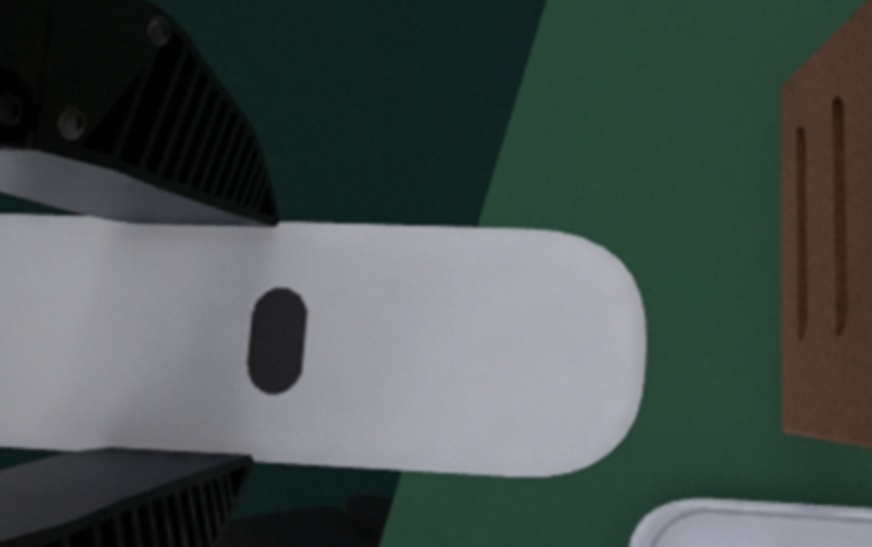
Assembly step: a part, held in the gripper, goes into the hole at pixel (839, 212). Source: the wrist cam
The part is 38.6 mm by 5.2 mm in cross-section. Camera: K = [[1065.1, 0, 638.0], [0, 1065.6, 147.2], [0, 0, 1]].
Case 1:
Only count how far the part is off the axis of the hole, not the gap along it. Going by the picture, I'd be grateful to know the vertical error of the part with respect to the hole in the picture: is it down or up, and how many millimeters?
Down, 23.9 mm
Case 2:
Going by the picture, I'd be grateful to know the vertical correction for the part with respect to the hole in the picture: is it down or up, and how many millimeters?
Up, 23.9 mm
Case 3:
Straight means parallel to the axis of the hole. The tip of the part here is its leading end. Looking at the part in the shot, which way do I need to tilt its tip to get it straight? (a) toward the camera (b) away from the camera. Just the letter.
b
